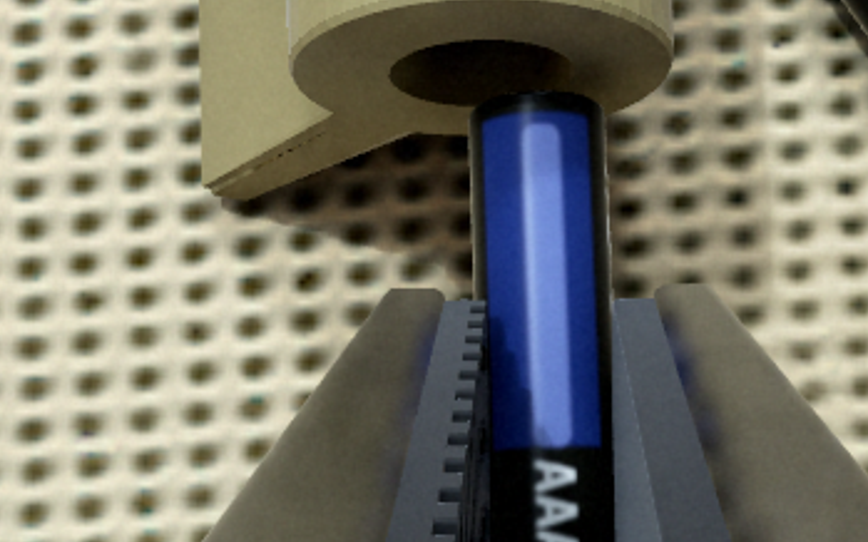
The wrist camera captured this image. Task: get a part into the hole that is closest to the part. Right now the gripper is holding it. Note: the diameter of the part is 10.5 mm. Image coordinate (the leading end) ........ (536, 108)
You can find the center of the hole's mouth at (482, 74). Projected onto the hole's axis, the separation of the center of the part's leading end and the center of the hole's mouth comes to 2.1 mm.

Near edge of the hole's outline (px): (479, 39)

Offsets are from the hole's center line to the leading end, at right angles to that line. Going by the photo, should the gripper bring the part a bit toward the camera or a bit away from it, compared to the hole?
A bit toward the camera, 1.9 mm.

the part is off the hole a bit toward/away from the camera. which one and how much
away, 1.9 mm
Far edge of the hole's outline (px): (484, 106)
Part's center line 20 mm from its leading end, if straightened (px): (545, 362)

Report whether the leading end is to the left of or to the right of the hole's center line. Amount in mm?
Right, 4.1 mm

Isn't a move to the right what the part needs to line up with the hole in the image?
No

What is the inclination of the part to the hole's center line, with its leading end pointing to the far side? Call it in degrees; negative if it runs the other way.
+1
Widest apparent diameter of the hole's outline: 186 px
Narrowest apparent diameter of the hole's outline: 67 px
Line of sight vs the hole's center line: 70°
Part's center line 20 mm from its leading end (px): (545, 362)
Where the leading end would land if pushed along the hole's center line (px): (535, 81)
